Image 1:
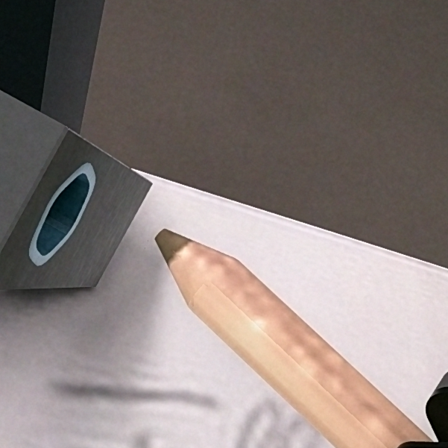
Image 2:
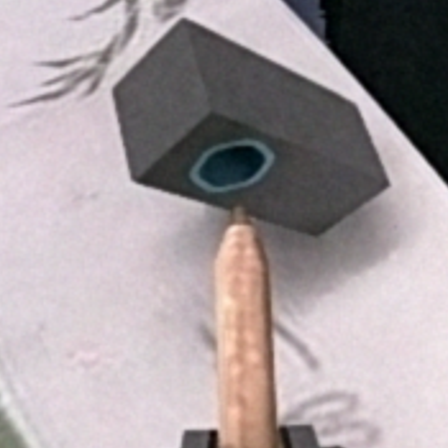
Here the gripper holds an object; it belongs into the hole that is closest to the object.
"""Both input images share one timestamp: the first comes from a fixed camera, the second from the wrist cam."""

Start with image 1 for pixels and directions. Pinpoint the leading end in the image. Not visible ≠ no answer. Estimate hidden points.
(160, 234)
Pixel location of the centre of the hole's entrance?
(63, 214)
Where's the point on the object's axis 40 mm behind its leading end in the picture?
(334, 397)
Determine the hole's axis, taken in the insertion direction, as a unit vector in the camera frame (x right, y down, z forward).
[-0.87, -0.48, 0.08]
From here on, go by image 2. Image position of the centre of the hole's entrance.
(232, 166)
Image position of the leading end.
(239, 209)
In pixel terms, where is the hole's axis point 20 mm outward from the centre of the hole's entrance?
(252, 233)
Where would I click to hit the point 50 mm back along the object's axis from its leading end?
(248, 430)
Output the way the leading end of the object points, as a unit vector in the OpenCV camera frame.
[-0.03, -0.95, 0.32]
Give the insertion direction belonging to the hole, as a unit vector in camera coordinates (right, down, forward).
[-0.24, -0.87, 0.43]
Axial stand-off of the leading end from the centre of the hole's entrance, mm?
19.4 mm
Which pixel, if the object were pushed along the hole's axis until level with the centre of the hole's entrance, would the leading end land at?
(219, 142)
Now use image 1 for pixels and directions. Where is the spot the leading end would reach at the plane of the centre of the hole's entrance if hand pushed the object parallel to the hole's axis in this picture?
(62, 180)
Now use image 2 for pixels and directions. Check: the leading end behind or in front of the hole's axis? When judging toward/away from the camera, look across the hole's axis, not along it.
in front
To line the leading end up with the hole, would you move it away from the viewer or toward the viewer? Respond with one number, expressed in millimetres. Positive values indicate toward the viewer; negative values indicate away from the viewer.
-11.4
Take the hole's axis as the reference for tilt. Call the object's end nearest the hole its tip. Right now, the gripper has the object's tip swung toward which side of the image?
Right
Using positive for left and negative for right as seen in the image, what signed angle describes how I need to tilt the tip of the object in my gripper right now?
13°
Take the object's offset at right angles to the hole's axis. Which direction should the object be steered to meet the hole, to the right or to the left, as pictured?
It should be steered to the right.
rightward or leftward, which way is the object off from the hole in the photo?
leftward
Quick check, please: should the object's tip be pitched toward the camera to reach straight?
No
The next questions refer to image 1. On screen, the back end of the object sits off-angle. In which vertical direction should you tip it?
Up
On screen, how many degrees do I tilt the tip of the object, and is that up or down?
14°, down
